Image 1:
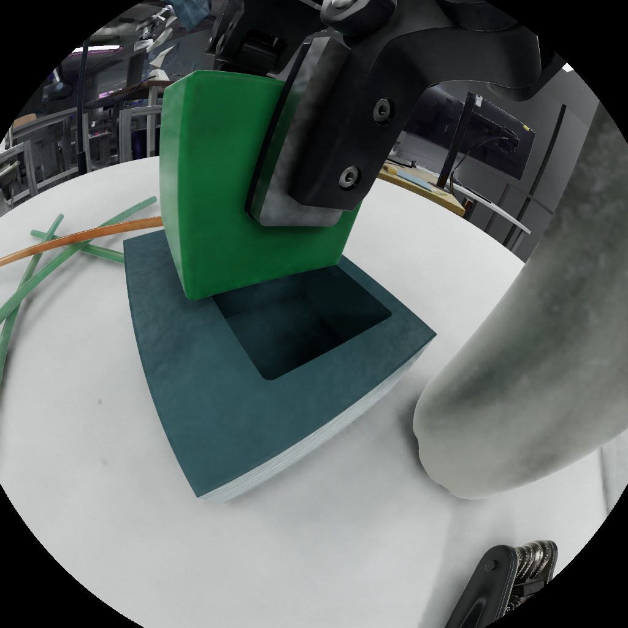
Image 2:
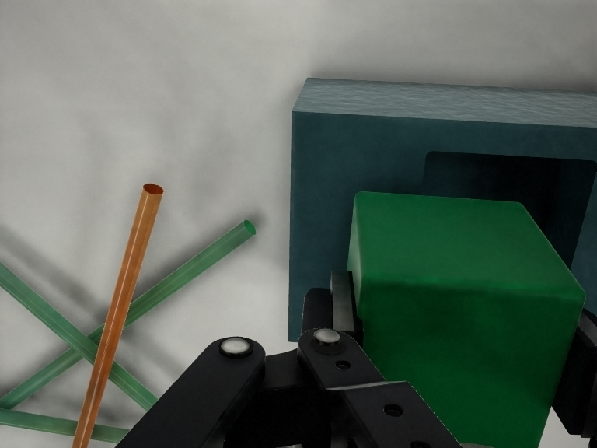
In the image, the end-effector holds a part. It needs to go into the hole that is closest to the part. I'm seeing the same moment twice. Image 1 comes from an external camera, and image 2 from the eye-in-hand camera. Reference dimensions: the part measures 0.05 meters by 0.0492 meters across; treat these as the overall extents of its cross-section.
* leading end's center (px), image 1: (241, 238)
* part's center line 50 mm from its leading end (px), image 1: (267, 87)
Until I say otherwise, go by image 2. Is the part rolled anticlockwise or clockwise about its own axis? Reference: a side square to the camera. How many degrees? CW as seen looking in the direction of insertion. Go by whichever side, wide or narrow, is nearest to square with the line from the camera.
clockwise, 21.8 degrees
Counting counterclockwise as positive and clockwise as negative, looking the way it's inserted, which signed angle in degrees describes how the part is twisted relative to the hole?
-1.7°
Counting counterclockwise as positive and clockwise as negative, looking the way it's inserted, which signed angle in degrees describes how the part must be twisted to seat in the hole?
1.7°
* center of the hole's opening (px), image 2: (496, 231)
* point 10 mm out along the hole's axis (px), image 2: (502, 246)
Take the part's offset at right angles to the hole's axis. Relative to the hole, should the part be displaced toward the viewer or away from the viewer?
Toward the viewer
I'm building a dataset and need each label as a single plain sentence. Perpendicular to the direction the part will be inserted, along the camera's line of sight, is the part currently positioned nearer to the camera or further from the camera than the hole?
It is positioned further from the camera.
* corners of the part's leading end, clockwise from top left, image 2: (355, 189), (522, 200), (489, 338), (340, 327)
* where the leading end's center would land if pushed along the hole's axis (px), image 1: (240, 262)
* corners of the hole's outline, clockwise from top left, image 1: (196, 269), (309, 243), (394, 314), (266, 383)
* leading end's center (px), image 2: (426, 268)
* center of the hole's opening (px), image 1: (294, 290)
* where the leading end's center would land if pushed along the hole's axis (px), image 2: (423, 251)
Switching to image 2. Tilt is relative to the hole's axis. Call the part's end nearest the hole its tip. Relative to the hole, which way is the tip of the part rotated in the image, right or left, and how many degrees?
Left, 3.8 degrees
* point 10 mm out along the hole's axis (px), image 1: (299, 265)
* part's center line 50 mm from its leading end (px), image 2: (456, 375)
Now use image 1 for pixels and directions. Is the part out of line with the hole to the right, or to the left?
left
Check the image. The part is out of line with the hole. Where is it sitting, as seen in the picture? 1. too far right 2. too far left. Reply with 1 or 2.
2
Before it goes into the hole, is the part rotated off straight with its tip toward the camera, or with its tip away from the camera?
It's rotated with its tip away from the camera.
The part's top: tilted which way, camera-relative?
Toward the camera.
